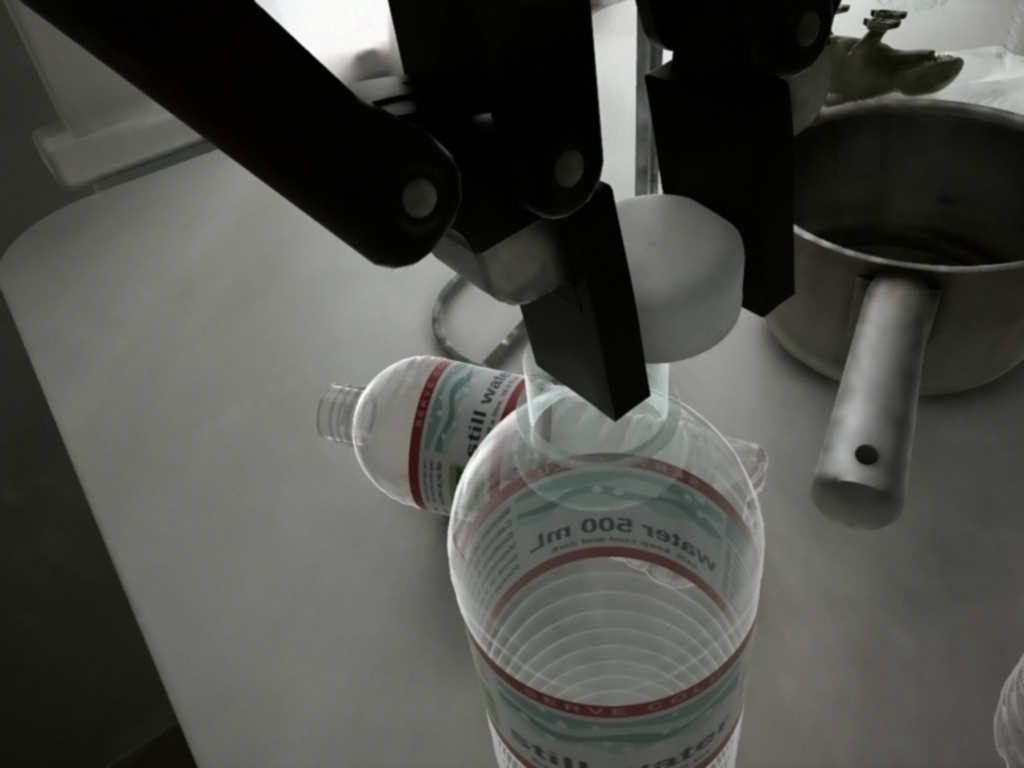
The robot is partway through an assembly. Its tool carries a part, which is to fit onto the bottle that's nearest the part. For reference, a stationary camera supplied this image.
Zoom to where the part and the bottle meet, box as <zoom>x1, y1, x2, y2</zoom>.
<zoom>440, 150, 880, 590</zoom>
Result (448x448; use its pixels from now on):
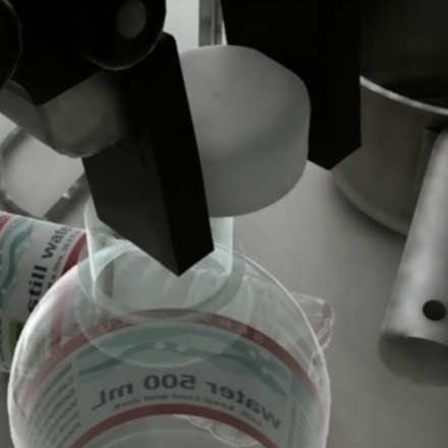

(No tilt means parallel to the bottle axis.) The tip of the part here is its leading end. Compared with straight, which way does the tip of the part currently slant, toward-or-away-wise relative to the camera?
Away from the camera

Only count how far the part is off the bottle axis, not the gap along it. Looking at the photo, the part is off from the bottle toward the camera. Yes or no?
No

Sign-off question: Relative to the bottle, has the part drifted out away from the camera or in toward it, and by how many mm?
Out away from the camera, 6.0 mm

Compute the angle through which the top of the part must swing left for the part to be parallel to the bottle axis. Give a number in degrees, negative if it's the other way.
-1

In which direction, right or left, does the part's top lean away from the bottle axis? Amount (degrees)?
Left, 1°
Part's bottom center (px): (218, 151)
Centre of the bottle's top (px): (160, 259)
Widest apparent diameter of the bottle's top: 168 px
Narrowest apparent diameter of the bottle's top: 116 px
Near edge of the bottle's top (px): (159, 322)
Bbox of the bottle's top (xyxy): [77, 205, 245, 321]
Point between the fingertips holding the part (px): (232, 187)
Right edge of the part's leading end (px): (307, 148)
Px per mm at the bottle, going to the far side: 4.1
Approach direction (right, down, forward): [0.10, 0.74, 0.67]
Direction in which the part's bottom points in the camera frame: [0.13, 0.63, 0.76]
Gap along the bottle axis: 17.8 mm
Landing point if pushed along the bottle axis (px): (217, 234)
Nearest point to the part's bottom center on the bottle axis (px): (156, 176)
